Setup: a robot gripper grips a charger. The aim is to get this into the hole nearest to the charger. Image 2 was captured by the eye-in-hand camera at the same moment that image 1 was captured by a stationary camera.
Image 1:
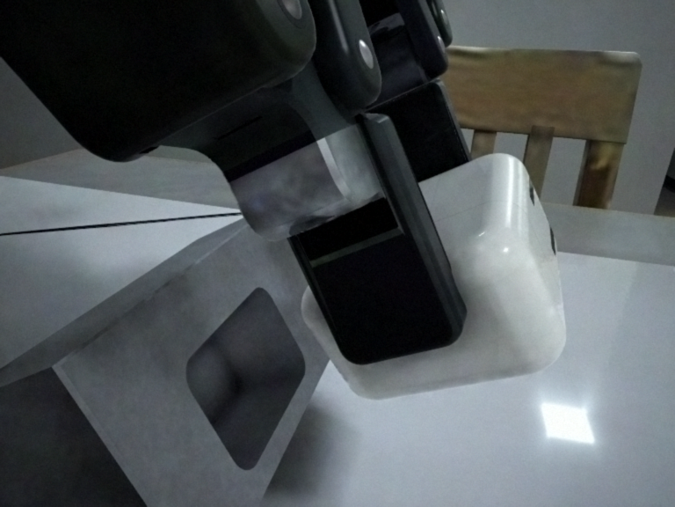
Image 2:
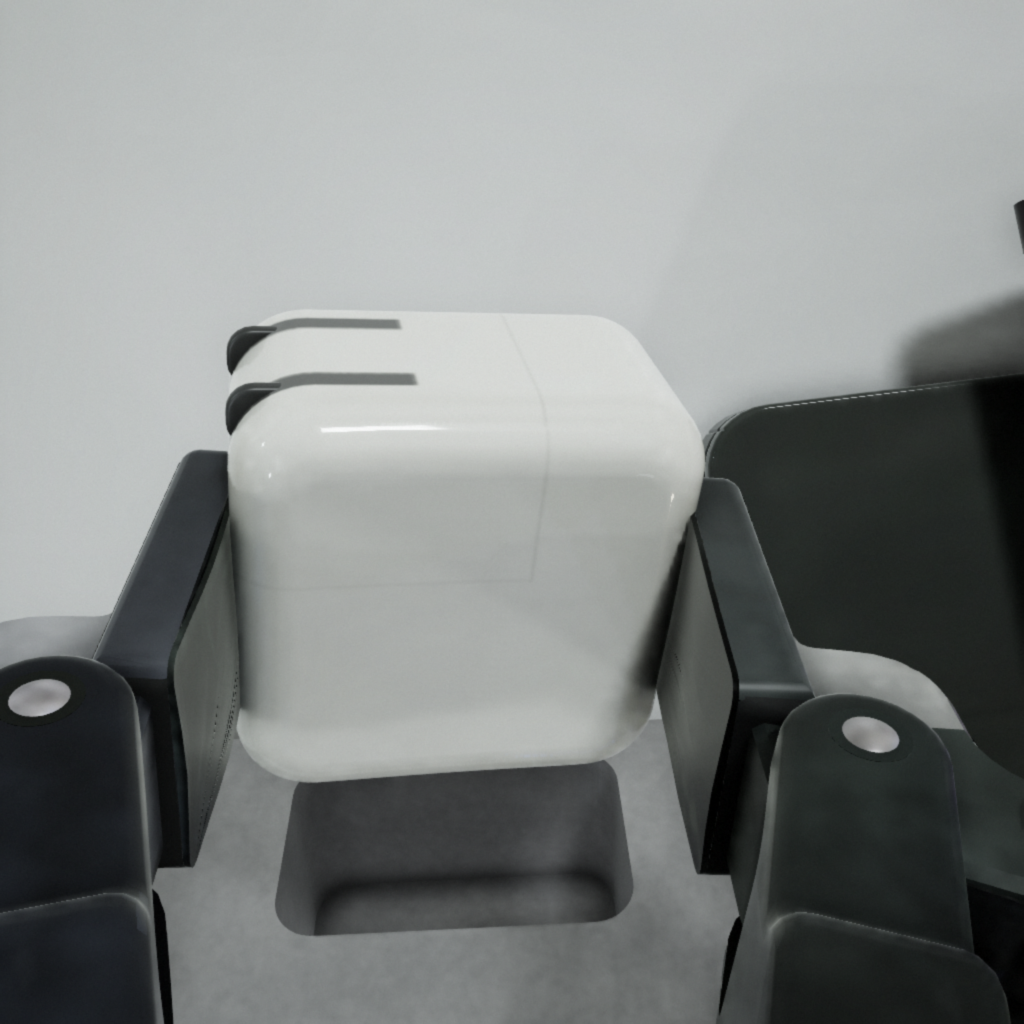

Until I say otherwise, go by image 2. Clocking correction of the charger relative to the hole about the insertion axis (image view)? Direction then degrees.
CW 9 deg
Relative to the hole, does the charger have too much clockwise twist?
No.
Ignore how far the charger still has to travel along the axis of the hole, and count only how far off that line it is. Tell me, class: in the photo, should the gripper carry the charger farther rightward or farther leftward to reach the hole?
It should carry it farther rightward.
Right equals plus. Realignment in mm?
1 mm
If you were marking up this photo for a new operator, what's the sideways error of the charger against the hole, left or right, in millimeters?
Left, 1 mm
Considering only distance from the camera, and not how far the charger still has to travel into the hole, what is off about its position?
It is too close to the camera
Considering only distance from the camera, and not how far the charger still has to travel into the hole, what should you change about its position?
Move it farther from the camera
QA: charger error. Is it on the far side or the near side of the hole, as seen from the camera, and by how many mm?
Near side, 9 mm
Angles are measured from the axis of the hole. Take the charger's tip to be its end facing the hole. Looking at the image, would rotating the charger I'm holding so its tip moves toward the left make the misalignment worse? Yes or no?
Yes
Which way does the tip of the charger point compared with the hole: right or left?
Left
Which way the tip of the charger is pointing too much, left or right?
It points too much to the left.
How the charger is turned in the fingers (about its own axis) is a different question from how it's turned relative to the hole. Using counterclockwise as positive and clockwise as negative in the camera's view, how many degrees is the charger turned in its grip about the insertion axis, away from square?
+10°
